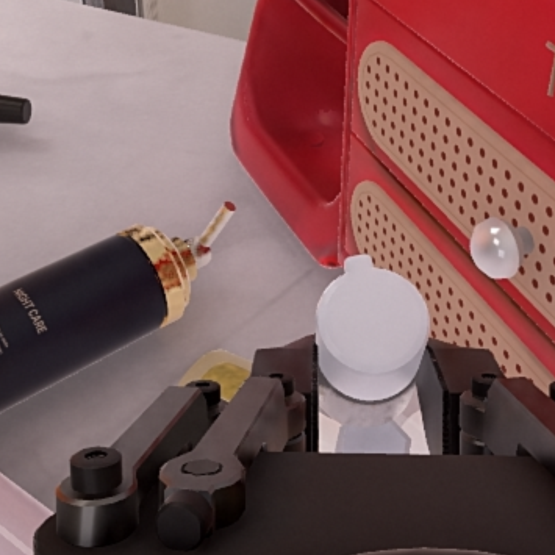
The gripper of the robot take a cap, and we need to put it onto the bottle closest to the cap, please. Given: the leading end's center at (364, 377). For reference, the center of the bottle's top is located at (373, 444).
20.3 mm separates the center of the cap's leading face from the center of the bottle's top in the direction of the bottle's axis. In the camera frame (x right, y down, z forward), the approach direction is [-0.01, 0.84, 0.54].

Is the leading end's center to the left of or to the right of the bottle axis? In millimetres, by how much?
Left, 3.7 mm
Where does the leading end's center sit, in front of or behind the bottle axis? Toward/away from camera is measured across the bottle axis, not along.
Behind
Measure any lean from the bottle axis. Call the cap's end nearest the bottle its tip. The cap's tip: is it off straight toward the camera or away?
Away, by 28°.
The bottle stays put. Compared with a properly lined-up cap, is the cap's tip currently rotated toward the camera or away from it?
The tip is rotated 28° away from the camera.
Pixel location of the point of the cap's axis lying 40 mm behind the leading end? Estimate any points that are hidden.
(371, 325)
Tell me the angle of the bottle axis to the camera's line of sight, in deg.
40 degrees
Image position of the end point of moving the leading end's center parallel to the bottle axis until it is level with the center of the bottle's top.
(360, 432)
